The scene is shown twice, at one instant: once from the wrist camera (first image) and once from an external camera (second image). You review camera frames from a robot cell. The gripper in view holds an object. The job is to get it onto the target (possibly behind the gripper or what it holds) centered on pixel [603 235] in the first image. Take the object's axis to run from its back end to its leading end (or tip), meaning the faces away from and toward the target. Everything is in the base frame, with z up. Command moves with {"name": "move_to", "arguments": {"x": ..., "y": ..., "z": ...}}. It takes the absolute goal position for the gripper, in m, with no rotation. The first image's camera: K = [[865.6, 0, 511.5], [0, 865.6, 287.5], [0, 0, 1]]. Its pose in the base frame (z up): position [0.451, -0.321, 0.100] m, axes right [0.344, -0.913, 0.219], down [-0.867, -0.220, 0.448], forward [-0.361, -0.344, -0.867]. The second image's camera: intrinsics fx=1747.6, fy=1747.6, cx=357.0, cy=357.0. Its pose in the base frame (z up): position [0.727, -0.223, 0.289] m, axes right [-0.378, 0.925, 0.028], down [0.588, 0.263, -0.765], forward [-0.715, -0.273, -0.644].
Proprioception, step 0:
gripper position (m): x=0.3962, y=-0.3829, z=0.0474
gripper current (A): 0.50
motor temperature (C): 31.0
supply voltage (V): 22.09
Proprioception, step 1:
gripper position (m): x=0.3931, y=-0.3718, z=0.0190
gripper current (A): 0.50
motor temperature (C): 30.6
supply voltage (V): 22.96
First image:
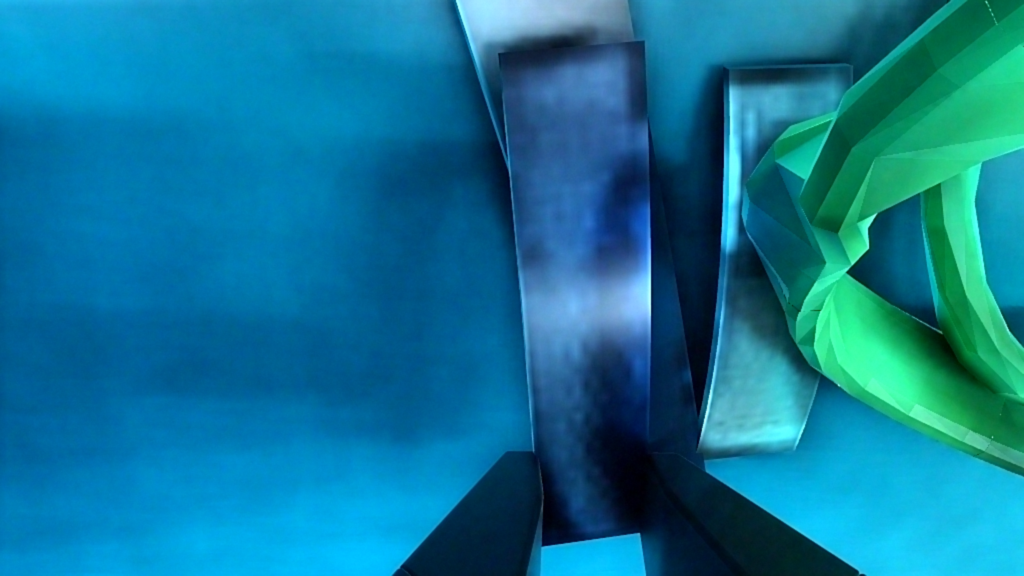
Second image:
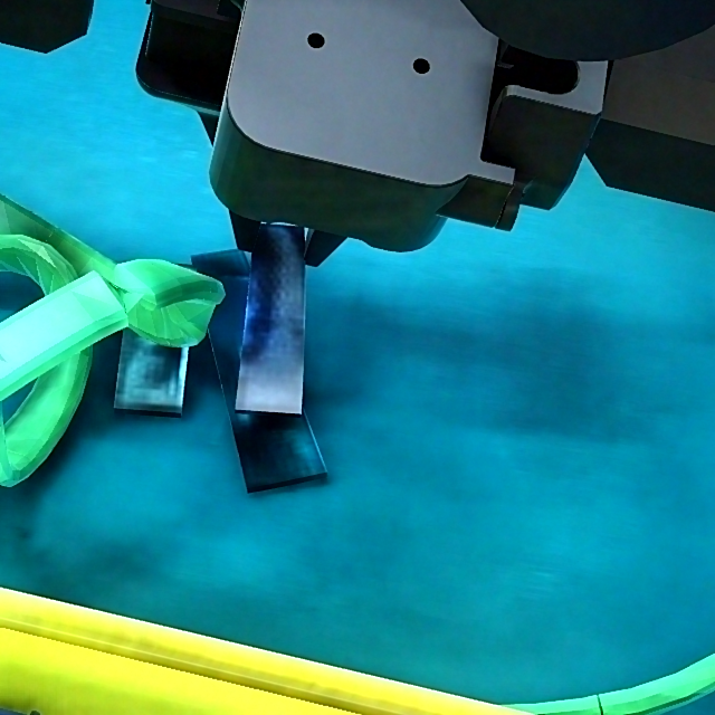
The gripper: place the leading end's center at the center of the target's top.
{"name": "move_to", "arguments": {"x": 0.3995, "y": -0.3752, "z": 0.0094}}
